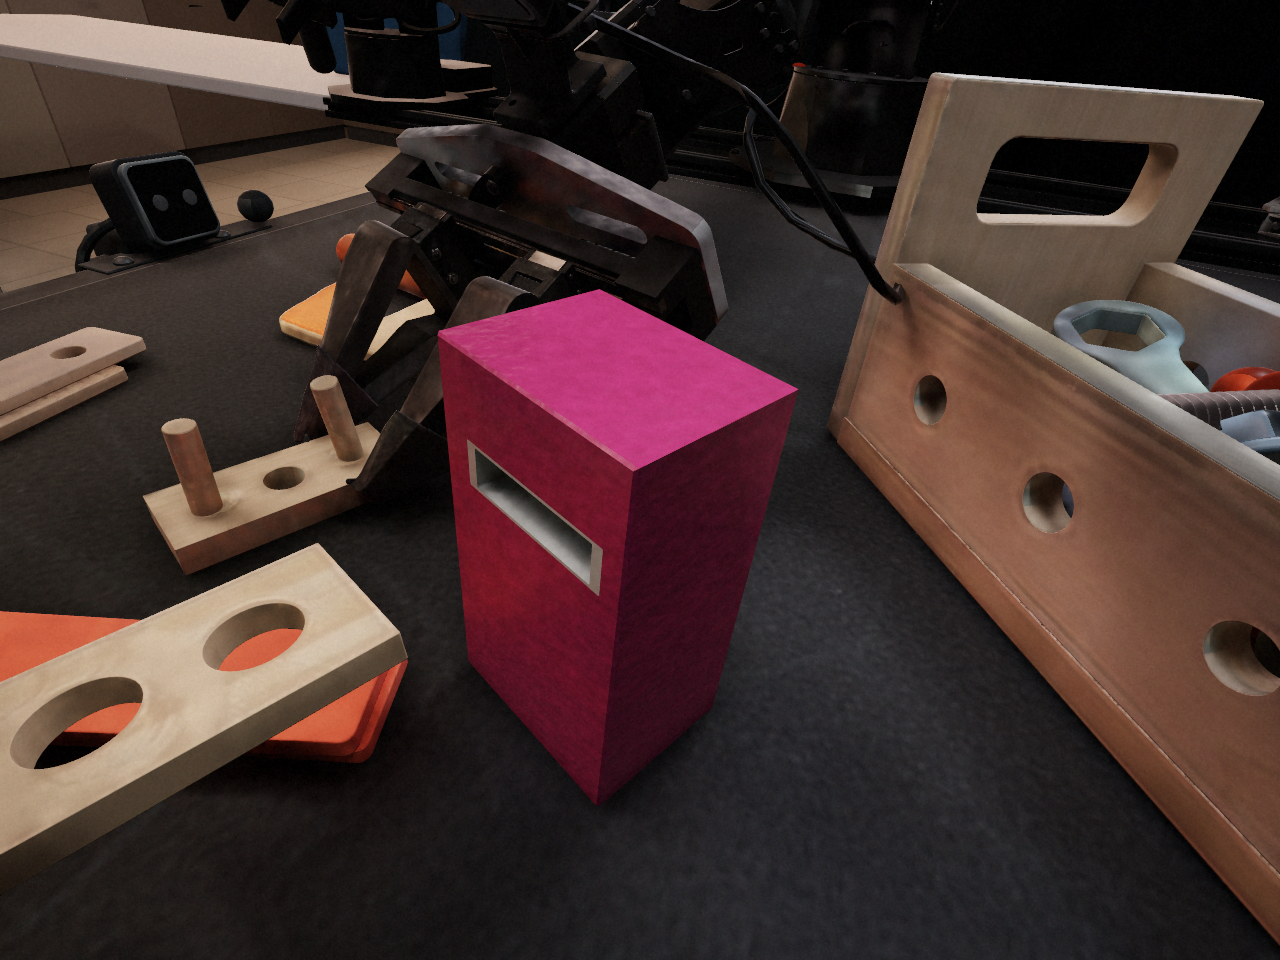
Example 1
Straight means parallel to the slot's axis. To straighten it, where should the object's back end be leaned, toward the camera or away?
It should be leaned toward the camera.

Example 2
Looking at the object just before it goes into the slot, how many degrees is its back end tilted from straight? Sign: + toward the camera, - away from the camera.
-2°

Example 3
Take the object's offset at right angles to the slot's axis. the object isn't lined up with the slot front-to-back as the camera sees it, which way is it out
back, away from the camera

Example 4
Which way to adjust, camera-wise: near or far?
Near.
